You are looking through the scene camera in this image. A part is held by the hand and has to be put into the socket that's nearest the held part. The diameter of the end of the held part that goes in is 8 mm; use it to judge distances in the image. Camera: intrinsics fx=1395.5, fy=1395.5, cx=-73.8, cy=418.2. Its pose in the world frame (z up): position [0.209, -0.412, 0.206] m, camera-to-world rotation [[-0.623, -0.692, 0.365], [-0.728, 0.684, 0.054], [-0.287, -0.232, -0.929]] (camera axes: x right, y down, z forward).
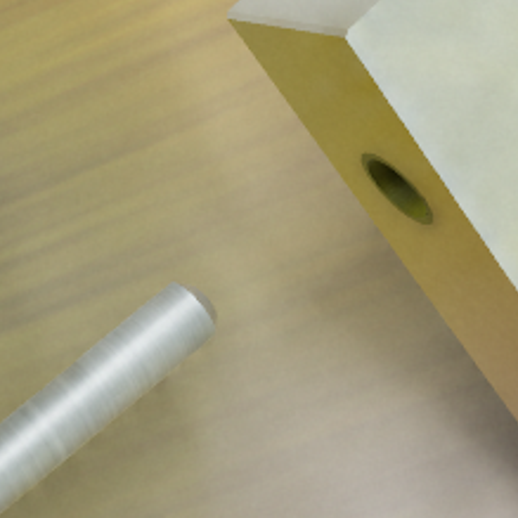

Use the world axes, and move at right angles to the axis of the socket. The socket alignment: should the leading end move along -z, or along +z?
+z
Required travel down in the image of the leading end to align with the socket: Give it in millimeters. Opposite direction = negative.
+5.6
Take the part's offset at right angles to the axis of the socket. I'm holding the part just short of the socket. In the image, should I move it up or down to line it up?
down
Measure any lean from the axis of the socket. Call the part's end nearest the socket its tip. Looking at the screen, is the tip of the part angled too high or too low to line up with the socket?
Too low
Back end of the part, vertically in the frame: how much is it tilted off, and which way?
3°, up
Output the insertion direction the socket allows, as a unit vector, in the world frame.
[0.00, -1.00, 0.00]
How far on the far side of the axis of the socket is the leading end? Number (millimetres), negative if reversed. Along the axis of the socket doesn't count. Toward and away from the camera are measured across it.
+9.6
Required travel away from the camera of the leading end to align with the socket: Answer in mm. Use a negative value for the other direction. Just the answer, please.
-9.6
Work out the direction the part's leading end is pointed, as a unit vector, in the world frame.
[-0.01, -0.99, -0.15]
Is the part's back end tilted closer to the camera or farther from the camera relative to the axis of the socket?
Closer
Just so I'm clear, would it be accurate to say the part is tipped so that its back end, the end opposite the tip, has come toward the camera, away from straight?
Yes
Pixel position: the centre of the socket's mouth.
(396, 189)
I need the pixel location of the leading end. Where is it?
(202, 301)
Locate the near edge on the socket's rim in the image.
(406, 181)
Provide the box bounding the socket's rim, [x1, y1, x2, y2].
[367, 159, 426, 218]
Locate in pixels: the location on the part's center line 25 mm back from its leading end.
(37, 437)
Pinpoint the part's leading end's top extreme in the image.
(179, 275)
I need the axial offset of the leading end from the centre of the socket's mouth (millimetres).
21.9 mm
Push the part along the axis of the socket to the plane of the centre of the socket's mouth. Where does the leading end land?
(342, 170)
